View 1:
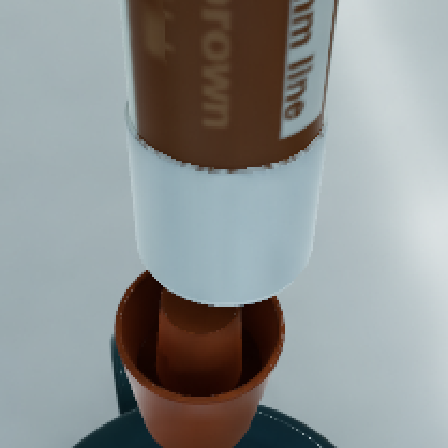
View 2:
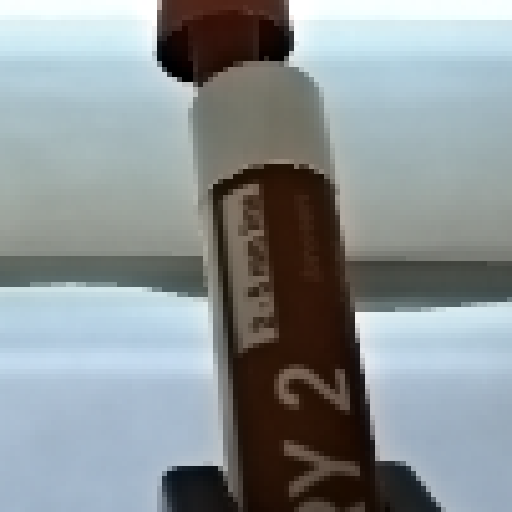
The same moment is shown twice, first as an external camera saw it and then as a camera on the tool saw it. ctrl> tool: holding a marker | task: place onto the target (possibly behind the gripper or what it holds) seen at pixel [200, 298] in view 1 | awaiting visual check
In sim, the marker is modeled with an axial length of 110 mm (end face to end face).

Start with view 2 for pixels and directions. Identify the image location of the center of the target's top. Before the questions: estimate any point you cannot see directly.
[226, 86]
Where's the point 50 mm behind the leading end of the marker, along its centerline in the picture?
[300, 443]
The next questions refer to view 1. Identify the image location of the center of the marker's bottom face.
[224, 245]
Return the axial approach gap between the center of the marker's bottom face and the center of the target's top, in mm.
4.7 mm
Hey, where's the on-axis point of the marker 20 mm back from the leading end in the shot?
[228, 74]
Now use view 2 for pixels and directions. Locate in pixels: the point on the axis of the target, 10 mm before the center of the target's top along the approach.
[230, 152]
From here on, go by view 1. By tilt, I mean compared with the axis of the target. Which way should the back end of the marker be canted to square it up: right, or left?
It should be canted right.
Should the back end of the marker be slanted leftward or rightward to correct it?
It should be slanted rightward.
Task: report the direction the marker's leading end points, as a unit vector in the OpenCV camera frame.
[-0.03, 0.68, 0.73]
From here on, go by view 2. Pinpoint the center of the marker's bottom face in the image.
[254, 105]
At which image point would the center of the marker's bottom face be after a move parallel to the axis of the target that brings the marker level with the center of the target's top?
[252, 73]
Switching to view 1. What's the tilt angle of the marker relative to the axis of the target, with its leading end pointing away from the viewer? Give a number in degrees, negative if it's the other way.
-11.0
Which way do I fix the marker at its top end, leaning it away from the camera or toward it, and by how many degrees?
Toward the camera, 11.0°
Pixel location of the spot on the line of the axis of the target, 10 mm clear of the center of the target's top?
[202, 244]
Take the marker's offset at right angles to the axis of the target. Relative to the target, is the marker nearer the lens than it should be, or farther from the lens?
Farther
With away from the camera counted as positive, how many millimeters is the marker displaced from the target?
3.7 mm
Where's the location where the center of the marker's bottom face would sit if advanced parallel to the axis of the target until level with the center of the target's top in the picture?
[222, 270]
